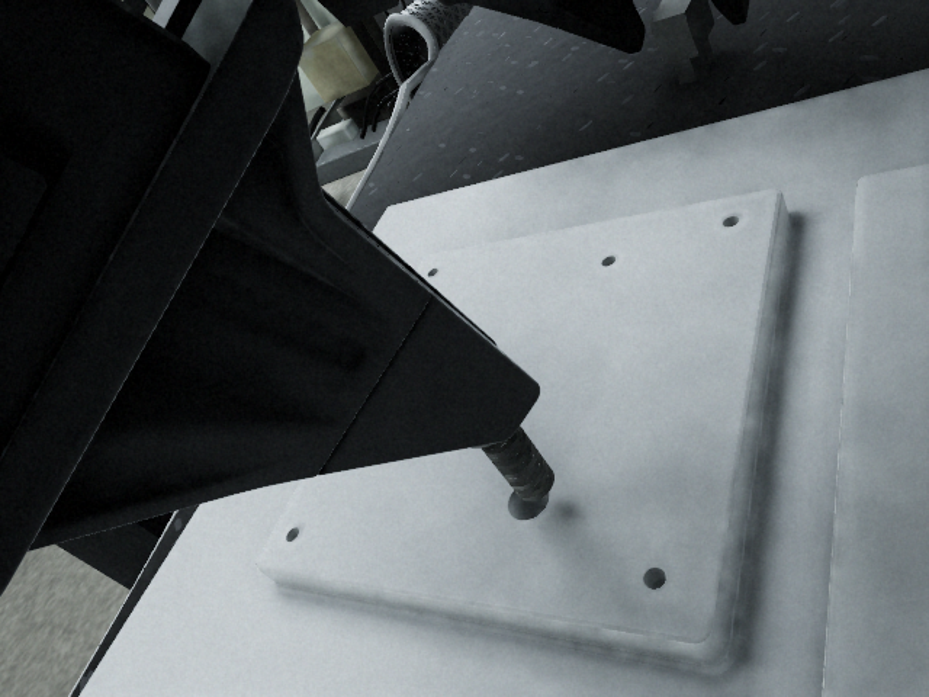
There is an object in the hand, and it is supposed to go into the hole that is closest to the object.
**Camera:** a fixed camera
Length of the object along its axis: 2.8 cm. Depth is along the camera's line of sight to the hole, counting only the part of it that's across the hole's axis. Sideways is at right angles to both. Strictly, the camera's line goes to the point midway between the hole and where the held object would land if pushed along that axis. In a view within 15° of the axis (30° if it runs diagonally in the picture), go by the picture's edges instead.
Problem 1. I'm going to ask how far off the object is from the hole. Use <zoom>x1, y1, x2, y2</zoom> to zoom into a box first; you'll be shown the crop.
<zoom>460, 400, 620, 560</zoom>
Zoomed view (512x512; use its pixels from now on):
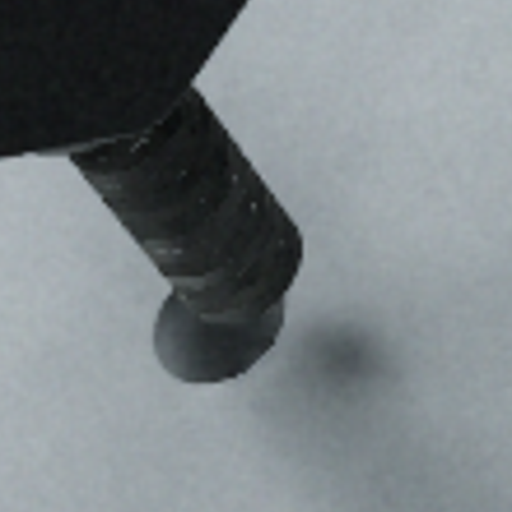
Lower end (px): (243, 268)
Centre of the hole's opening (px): (218, 319)
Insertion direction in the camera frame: [0.49, 0.65, 0.58]
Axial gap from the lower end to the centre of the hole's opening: 5.5 mm
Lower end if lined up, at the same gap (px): (179, 271)
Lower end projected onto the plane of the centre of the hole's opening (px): (282, 317)
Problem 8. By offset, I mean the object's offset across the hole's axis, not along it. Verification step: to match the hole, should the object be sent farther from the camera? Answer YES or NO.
YES
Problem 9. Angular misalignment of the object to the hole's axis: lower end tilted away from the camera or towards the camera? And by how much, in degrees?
0 degrees
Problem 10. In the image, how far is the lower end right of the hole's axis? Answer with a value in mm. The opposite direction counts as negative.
+3.2
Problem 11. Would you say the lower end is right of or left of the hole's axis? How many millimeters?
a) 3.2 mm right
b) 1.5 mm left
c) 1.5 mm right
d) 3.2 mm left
a
